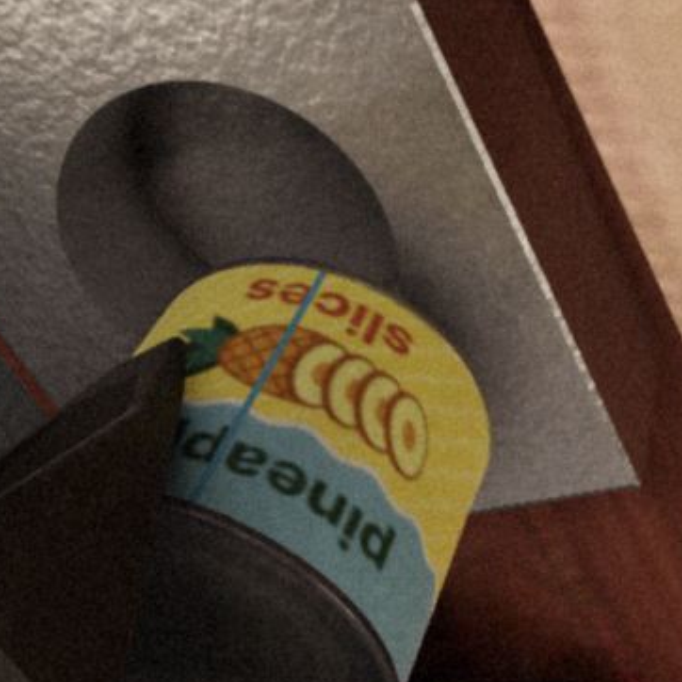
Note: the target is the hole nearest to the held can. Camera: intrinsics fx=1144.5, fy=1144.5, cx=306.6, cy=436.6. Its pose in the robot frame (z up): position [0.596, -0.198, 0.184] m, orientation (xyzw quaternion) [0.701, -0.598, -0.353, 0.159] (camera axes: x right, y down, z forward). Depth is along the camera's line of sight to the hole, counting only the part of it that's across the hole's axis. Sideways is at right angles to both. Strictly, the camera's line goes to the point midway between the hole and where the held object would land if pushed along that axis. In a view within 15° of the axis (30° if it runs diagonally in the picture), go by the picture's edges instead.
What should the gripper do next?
Swing the held can's tail end 3.2° nearer to the camera, pivoting on its leading end. Shift the held can 28.3 mm to the left and 8.2 mm nearer to the camera. Then push it straight in.
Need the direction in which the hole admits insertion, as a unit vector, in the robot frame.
[0.00, 0.00, -1.00]
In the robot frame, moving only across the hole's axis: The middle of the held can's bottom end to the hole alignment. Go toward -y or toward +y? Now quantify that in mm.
23.1 mm +y
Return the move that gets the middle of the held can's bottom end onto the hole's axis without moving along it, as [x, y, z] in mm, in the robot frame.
[18.3, 23.1, 0.0]
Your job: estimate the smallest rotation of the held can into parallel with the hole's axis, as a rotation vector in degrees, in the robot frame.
[2, 3, 0]
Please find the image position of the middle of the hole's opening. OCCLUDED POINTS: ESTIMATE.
[222, 254]
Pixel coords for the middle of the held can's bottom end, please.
[317, 406]
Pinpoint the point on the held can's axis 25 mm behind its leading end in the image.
[266, 504]
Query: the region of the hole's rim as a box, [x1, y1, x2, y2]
[56, 80, 398, 394]
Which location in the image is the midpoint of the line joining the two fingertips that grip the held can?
[257, 510]
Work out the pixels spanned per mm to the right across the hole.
5.6
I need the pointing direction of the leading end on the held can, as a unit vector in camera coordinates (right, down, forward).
[0.34, -0.67, 0.66]
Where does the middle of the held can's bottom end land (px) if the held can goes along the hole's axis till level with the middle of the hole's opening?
[339, 360]
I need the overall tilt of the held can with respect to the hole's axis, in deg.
3.4
